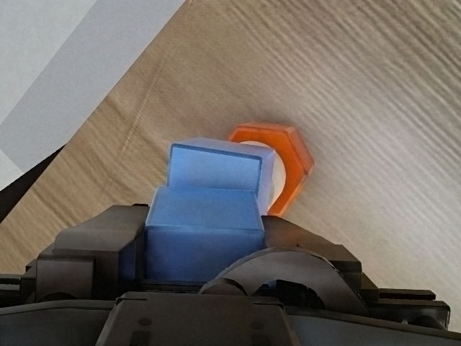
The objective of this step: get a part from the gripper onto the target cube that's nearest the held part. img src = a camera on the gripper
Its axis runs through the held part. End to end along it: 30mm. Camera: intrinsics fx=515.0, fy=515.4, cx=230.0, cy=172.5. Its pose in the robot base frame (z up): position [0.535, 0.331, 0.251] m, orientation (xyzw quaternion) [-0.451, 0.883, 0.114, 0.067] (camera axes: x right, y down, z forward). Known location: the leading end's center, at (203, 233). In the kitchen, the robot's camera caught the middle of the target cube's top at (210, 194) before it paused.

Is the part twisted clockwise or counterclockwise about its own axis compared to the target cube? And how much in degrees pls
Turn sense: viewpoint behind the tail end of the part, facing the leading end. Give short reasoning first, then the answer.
Across its leading end, its midline runs from (154, 230) to (251, 235)
Matched to the target cube, that would run from (154, 228) to (251, 237)
So it's rolled about 3° counterclockwise
So: counterclockwise, 3 degrees

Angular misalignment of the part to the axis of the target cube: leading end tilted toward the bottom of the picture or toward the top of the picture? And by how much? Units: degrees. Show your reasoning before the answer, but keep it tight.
Leading end at (203, 233)
20 mm back along its center line: (202, 263)
If it were straight, that would be at (182, 252)
The difference has a component of 11.1 px toward the bottom of the picture
At about 3.68 px/mm, that's 11.1 / 3.68 = 3.0 mm
Its tail end leans asin(3.0 / 20) = 9° that way, so its leading end points toward the top of the picture
So: up, 9 degrees

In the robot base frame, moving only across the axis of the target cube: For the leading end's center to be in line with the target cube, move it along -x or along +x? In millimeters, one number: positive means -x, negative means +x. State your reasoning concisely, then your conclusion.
Move right ≈ 0.5 mm, along [-0.60, -0.80, 0.00]
Move toward the bottom of the picture ≈ -10.5 mm, along [-0.80, 0.60, 0.00]
x: 0.5 × -0.6 + -10.5 × -0.8 = 8.1 mm
So: -8.1

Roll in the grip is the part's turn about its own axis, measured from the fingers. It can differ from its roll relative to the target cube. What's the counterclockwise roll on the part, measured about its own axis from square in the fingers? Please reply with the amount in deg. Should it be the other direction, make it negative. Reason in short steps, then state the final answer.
Across its leading end, its midline runs from (154, 230) to (251, 235)
Square in the fingers, that would run from (154, 231) to (251, 235)
So it's rolled about 0°
So: 0

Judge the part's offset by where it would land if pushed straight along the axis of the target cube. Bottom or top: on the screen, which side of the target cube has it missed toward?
bottom

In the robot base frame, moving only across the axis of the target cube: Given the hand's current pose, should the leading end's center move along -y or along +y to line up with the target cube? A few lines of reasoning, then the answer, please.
Move right ≈ 0.5 mm, along [-0.60, -0.80, 0.00]
Move toward the bottom of the picture ≈ -10.5 mm, along [-0.80, 0.60, 0.00]
y: 0.5 × -0.8 + -10.5 × 0.6 = -6.7 mm
So: -y

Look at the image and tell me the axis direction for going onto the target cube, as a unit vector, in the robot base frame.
[0.00, 0.00, -1.00]

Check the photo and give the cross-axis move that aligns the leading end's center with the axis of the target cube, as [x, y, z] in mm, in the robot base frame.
[8.2, -6.7, 0.0]

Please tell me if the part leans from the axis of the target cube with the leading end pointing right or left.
left
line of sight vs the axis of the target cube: 18 degrees
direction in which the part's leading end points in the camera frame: [-0.04, -0.29, 0.96]
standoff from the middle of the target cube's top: 7.1 mm
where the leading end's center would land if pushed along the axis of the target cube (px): (209, 227)
